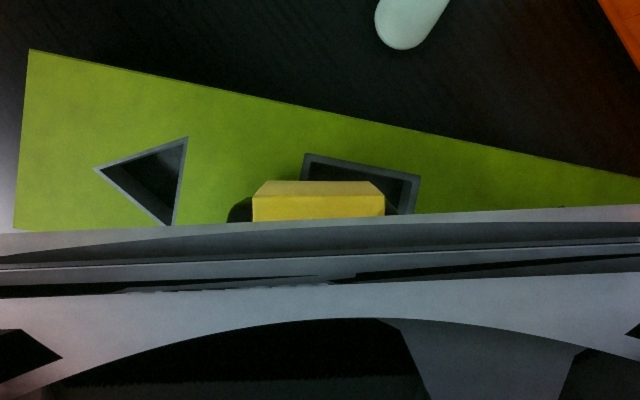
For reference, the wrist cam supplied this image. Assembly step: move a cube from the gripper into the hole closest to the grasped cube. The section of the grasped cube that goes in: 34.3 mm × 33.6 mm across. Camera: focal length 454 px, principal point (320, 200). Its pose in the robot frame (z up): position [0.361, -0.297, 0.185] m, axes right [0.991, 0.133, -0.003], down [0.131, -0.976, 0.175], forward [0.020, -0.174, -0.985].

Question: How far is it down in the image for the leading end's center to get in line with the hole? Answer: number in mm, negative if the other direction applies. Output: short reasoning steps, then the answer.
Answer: Leading end at (319, 230), hole at (351, 221)
Gap along the axis ≈ 3.3 mm
Pushed straight in, it lands at (319, 228)
Its miss has a component of 6.8 px down in the image
Scale that way ≈ 2.91 px/mm
Offset = 6.8 / 2.91 = 2.3 mm
So: -2.3

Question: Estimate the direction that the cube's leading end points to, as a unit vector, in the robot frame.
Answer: [-0.01, -0.02, -1.00]

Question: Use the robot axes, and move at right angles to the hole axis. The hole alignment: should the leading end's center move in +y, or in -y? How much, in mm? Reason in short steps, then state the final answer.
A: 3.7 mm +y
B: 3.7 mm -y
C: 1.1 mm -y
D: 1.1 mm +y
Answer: Move right ≈ 10.9 mm, along [0.99, 0.13, 0.00]
Move down in the image ≈ -2.3 mm, along [0.13, -0.99, 0.00]
y: 10.9 × 0.13 + -2.3 × -0.99 = 3.7 mm
So: A

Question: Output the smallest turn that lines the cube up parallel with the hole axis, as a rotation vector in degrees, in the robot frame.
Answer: [1, -1, 0]

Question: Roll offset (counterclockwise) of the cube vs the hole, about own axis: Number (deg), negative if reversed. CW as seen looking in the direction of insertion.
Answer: 11

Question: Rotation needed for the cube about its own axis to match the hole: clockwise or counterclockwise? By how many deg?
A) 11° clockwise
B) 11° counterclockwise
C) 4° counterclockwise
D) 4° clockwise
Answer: A

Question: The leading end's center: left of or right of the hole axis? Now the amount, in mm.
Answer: left, 10.9 mm

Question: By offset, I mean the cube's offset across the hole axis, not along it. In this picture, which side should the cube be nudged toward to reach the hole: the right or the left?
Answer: It should be nudged toward the right.

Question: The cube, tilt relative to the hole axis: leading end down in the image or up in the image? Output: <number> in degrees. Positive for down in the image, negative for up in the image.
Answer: 1

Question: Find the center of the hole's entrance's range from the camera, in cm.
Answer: 15.2 cm

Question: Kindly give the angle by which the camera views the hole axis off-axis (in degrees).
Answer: 13°

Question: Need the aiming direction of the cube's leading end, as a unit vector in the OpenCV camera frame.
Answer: [-0.01, -0.16, 0.99]
